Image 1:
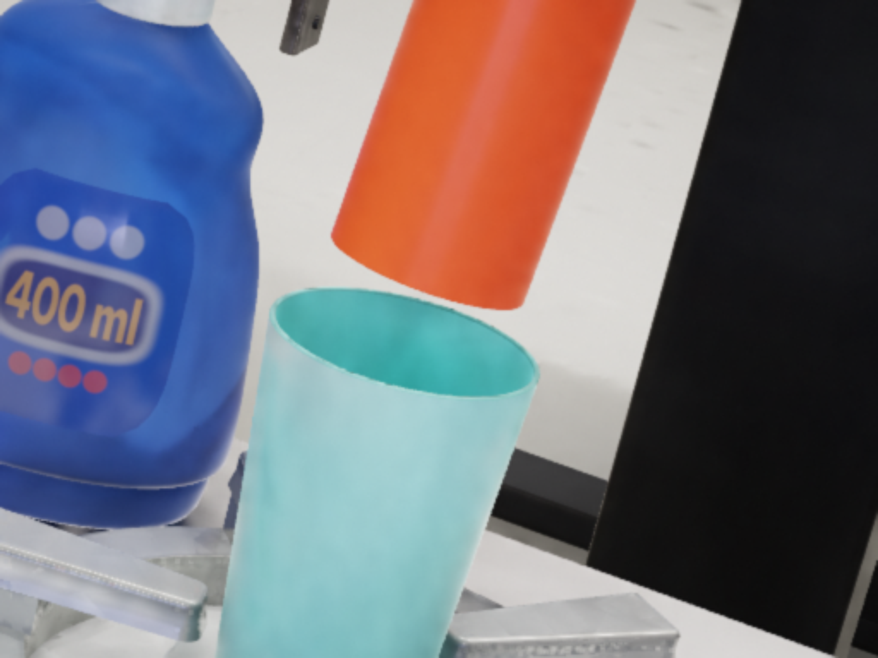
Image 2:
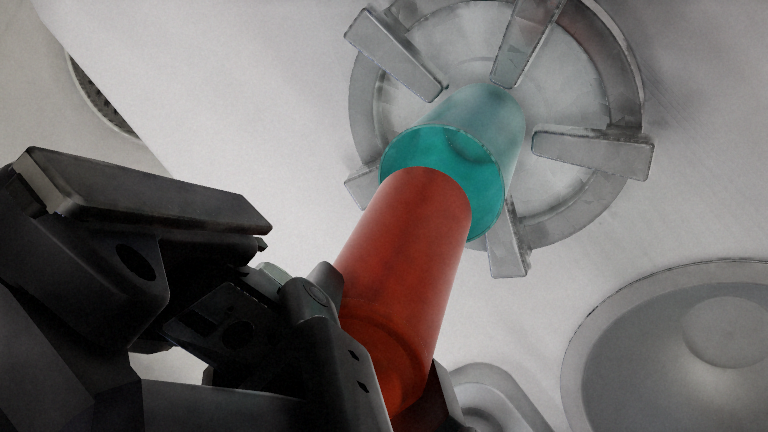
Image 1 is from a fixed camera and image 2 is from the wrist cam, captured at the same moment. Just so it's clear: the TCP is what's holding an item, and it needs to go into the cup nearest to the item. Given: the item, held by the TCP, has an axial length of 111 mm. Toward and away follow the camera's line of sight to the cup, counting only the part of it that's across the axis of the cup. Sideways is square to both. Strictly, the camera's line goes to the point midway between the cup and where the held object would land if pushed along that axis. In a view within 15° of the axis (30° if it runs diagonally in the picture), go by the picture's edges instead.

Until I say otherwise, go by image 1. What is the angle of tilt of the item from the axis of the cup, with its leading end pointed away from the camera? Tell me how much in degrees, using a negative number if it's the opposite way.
-5
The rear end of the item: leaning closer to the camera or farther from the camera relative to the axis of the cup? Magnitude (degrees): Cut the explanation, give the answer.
Farther, 5°
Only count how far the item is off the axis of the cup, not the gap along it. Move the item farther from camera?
Yes
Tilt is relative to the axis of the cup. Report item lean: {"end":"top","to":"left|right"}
{"end":"top","to":"right"}
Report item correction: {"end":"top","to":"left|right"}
{"end":"top","to":"left"}
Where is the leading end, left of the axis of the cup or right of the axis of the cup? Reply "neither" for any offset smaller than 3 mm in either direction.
neither
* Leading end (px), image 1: (426,270)
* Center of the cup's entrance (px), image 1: (405,341)
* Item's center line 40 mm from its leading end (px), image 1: (506,49)
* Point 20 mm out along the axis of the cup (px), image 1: (433,233)
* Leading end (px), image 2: (422,212)
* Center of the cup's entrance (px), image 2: (439,186)
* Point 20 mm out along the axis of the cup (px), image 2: (422,211)
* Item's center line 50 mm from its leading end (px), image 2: (388,290)
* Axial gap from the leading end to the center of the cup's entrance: 14.6 mm
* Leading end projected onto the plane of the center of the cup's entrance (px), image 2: (434,194)
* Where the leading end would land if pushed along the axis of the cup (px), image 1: (406,348)
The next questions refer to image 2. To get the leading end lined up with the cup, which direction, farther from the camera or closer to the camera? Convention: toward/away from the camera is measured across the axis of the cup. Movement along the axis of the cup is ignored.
Closer
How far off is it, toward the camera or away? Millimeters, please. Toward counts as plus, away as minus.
-3.8 mm
